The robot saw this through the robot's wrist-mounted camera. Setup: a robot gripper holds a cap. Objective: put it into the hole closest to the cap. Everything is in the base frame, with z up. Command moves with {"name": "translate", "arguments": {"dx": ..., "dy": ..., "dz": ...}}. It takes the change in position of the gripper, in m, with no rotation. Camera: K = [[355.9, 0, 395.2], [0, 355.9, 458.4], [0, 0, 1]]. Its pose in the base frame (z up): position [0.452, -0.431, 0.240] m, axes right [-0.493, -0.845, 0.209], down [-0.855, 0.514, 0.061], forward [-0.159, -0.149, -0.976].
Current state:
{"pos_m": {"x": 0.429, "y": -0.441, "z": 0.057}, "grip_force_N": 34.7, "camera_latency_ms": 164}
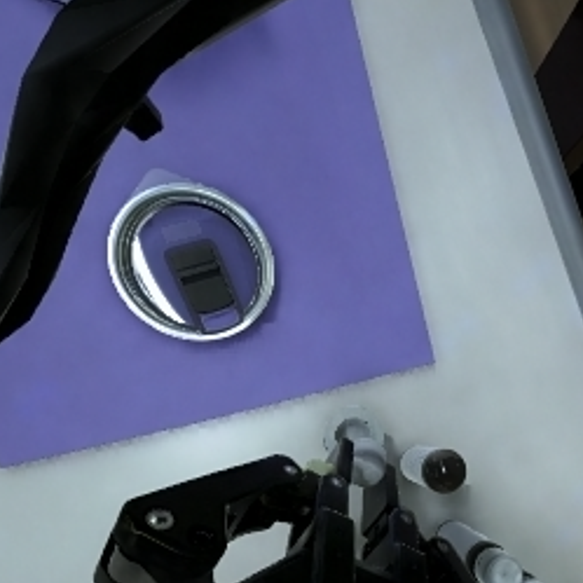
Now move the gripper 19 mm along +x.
{"name": "translate", "arguments": {"dx": 0.019, "dy": 0.000, "dz": 0.000}}
